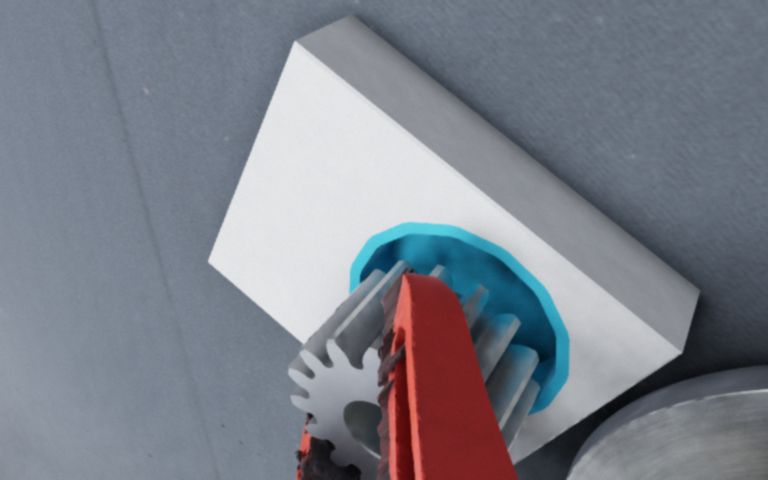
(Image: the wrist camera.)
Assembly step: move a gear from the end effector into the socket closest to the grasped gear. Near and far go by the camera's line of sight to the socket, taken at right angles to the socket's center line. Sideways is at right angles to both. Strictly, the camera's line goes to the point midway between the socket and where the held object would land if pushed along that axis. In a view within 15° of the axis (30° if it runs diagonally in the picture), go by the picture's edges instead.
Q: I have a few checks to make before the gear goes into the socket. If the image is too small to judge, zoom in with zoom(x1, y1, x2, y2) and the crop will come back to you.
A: zoom(320, 150, 650, 480)
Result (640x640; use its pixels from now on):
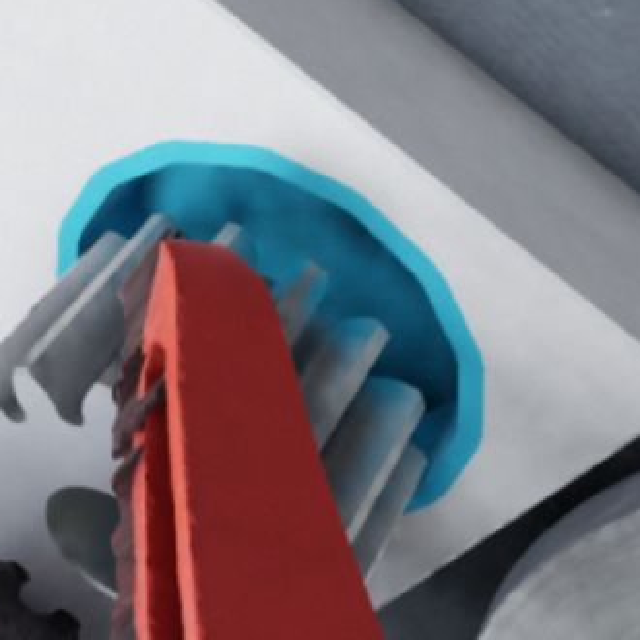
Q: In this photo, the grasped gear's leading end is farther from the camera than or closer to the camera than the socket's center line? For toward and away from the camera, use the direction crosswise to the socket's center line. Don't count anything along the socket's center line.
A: Farther
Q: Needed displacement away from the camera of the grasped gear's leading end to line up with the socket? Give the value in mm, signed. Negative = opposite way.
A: -2
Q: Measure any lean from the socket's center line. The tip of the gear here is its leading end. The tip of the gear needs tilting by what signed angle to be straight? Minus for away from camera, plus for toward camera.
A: -3°
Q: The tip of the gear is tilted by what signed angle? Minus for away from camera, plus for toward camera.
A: +3°
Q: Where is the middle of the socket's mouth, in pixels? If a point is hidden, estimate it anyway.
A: (253, 345)
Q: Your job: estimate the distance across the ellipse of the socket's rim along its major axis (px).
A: 426 px
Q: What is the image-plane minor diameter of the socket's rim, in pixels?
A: 293 px
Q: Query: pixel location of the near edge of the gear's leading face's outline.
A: (321, 263)
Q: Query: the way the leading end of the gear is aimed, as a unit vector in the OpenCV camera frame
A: [0.51, -0.53, 0.68]
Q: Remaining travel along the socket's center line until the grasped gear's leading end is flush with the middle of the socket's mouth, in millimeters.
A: 3 mm
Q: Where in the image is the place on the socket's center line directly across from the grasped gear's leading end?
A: (240, 363)
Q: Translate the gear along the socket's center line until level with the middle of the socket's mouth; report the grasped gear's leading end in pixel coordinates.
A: (251, 359)
